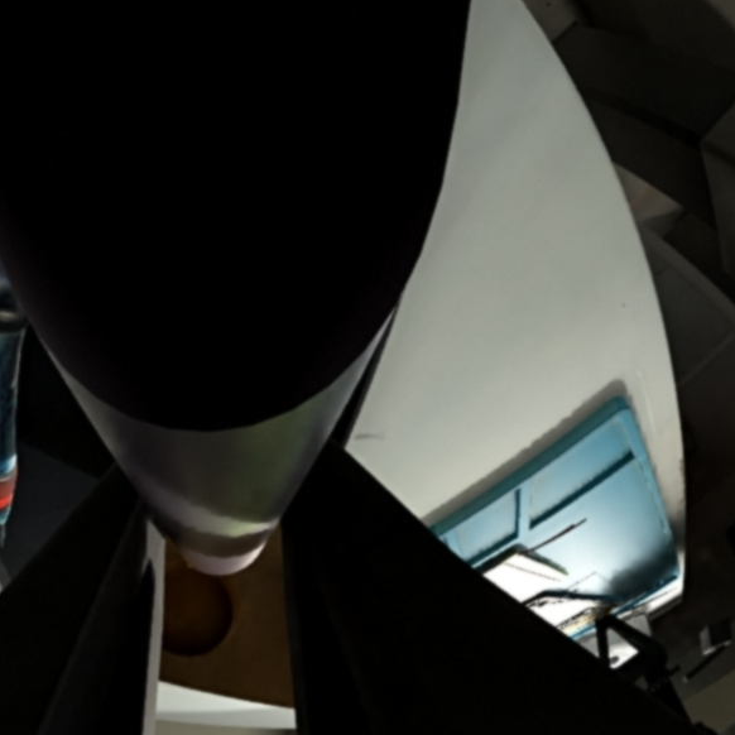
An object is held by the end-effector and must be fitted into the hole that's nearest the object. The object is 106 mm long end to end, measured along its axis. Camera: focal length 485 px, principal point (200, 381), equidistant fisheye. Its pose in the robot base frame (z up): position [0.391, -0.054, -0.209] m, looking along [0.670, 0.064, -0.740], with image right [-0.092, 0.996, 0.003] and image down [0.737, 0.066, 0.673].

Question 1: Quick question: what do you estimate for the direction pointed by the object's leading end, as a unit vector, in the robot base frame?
[0.93, 0.13, -0.35]
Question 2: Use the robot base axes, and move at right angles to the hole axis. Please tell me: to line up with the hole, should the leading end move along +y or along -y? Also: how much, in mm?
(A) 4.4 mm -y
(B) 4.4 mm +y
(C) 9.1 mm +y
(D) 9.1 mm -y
A
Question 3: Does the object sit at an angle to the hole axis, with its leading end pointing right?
Yes
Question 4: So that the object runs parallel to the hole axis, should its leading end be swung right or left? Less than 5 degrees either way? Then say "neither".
Left
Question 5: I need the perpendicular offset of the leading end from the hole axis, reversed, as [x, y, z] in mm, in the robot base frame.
[3.0, -4.4, 12.7]
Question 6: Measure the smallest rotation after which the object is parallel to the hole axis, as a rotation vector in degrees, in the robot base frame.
[-2, -7, -7]
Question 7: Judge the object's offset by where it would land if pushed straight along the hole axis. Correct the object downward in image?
Yes
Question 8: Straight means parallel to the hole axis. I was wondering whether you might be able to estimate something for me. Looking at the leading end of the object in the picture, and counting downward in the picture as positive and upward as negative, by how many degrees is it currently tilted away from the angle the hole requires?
-6.9°
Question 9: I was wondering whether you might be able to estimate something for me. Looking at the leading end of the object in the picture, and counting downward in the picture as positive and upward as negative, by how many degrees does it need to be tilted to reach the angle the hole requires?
+6.9°
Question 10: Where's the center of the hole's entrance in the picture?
(189, 605)
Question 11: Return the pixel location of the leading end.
(219, 528)
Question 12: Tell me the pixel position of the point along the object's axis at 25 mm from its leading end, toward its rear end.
(219, 497)
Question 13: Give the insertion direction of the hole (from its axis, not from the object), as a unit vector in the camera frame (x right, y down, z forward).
[-0.09, 0.56, 0.82]
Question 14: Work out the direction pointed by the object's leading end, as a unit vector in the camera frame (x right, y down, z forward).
[0.04, 0.46, 0.89]
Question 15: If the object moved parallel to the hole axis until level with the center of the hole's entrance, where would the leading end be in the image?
(212, 545)
